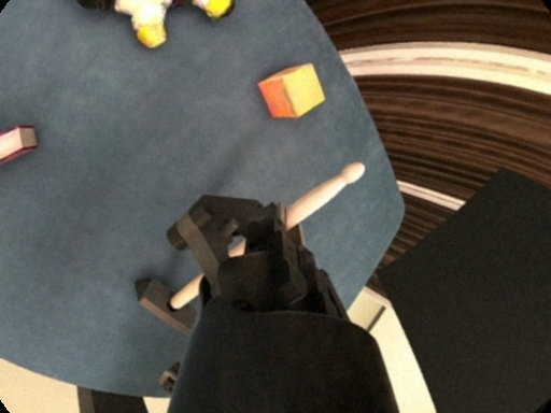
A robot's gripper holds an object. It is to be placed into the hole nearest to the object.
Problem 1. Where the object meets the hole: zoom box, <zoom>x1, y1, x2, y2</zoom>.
<zoom>130, 250, 240, 360</zoom>
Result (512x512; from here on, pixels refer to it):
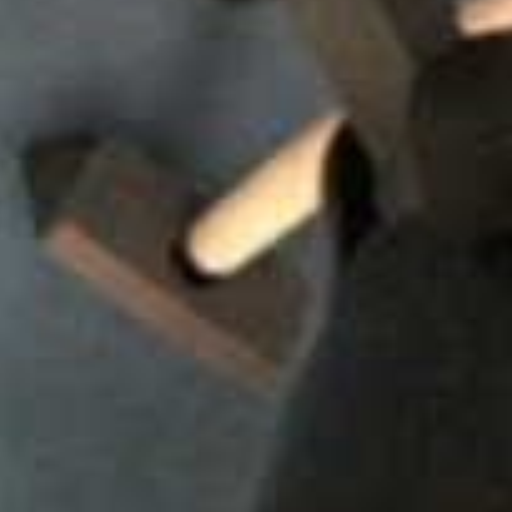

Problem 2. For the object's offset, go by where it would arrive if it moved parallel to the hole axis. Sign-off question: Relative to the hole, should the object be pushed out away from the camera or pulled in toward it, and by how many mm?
In toward the camera, 4.7 mm

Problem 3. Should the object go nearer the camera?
Yes

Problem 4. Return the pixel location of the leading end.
[209, 250]

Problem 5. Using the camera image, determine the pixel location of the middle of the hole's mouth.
[195, 258]

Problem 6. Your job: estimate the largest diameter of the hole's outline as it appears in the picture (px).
65 px

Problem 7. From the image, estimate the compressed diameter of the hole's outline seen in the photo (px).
46 px

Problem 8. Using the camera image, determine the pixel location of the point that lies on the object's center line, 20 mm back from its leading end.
[250, 220]

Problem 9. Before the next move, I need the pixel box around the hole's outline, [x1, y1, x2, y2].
[168, 229, 222, 288]

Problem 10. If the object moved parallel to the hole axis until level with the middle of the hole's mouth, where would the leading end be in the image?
[207, 251]

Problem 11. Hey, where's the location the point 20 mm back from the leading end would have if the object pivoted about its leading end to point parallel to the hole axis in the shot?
[252, 220]

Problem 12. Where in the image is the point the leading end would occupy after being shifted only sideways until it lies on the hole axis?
[197, 257]
